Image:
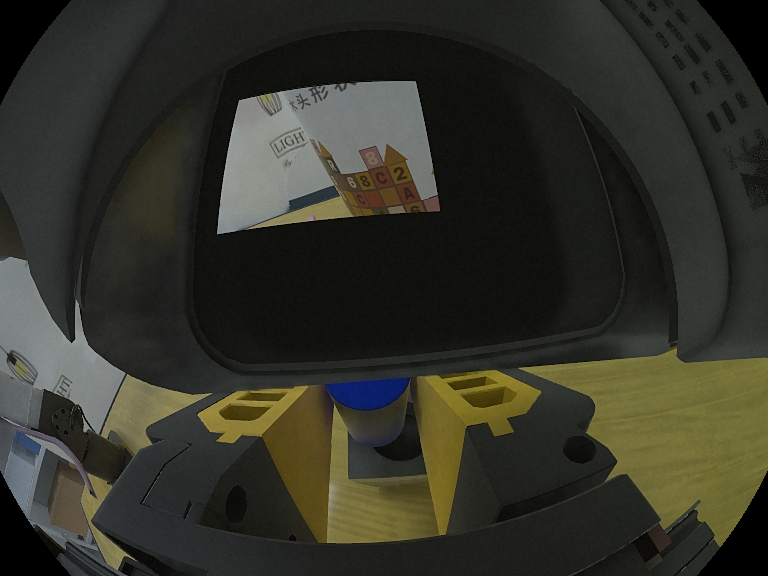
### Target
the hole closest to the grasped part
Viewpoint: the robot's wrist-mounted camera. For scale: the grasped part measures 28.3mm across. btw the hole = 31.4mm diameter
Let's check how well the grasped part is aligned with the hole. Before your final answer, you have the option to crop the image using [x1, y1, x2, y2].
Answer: [280, 330, 460, 510]
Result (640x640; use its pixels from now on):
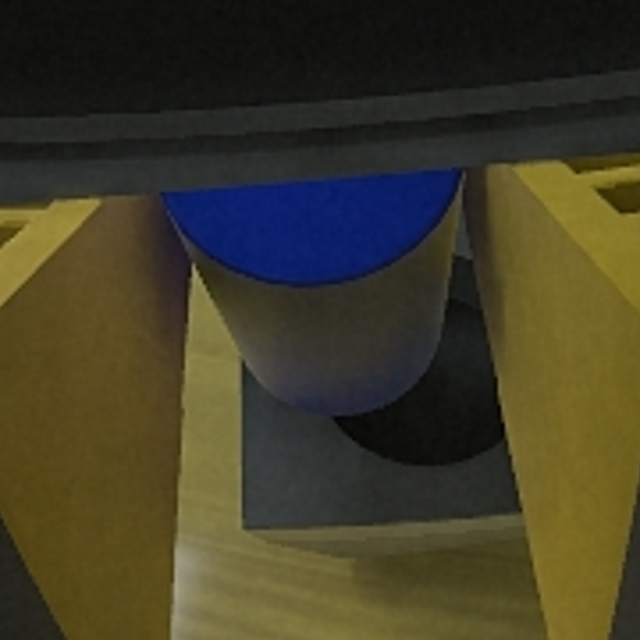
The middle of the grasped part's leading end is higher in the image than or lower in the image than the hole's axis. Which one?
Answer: Higher
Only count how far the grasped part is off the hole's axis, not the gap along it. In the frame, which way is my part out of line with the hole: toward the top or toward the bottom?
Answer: top
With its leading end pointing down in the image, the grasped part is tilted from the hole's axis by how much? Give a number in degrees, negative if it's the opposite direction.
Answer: 0
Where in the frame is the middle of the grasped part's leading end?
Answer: (338, 318)
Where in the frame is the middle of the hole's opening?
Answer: (428, 356)
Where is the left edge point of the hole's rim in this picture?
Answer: (312, 357)
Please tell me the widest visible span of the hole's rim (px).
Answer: 230
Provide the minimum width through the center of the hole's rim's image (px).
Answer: 213
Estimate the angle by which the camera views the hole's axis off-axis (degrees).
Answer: 14
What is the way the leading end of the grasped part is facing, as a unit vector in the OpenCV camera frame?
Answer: [0.02, 0.67, 0.74]
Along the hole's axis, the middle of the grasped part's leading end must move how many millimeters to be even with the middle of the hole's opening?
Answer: Hard to tell from nearly end-on: roughly 0 to 12 mm. A side view would help.
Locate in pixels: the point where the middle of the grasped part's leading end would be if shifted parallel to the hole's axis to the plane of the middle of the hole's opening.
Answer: (338, 322)
